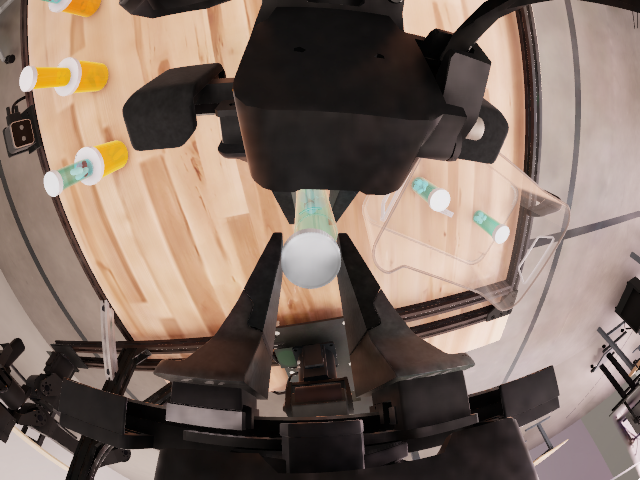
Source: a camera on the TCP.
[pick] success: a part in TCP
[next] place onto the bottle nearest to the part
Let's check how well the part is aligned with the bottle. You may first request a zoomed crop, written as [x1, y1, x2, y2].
[230, 190, 340, 300]
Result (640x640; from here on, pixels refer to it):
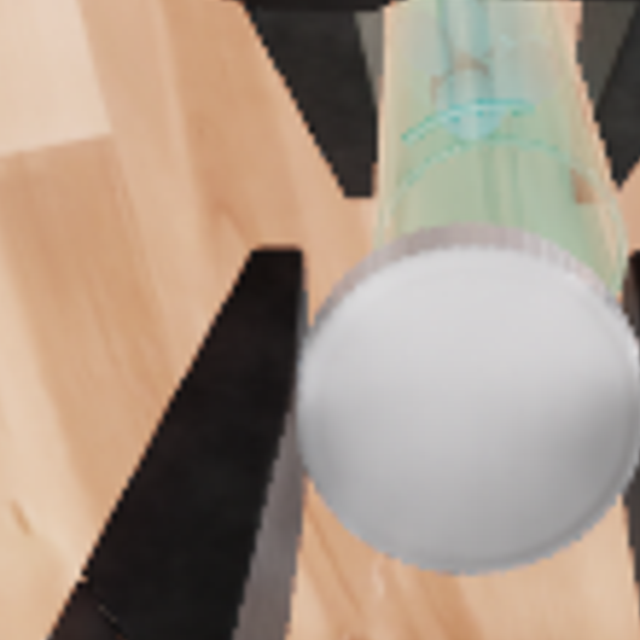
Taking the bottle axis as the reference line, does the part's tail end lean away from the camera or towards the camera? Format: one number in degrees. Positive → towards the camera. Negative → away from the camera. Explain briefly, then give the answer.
Leading end at [469, 387]
10 mm back along its center line: [473, 435]
If it were straight, that would be at [475, 458]
The difference has a component of 21.4 px towards the camera
At about 11.87 px/mm, that's 21.4 / 11.87 = 1.8 mm
Its tail end leans asin(1.8 / 10) = 10° that way, so its leading end points away from the camera
Answer: 10
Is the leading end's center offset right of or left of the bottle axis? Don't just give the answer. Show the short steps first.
Leading end at [469, 387], bottle at [500, 257]
Gap along the axis ≈ 22.4 mm
Pushed straight on, it lands at [458, 259]
Its miss has a component of 42.2 px left
Scale that way ≈ 11.28 px/mm
Offset = 42.2 / 11.28 = 3.7 mm
Answer: Left
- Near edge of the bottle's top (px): [488, 137]
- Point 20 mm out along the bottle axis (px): [515, 369]
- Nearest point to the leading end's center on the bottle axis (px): [518, 384]
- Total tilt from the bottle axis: 10 degrees
